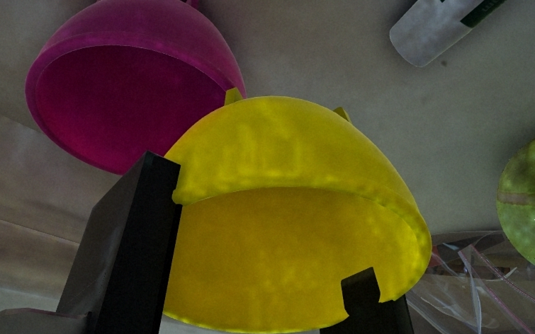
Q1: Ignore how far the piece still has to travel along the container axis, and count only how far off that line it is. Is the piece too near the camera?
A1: Yes
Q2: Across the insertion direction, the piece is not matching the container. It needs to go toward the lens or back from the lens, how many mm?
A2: Back from the lens, 9.2 mm.
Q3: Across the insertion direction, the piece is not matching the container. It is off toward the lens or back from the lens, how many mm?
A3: Toward the lens, 9.2 mm.
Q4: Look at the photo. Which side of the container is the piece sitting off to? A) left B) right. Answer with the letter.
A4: B
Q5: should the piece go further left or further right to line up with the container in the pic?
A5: further left
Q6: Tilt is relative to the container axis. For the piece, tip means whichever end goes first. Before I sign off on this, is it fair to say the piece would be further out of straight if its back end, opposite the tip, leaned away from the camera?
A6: No
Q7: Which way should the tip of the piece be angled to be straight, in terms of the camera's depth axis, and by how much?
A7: Toward the camera, 9°
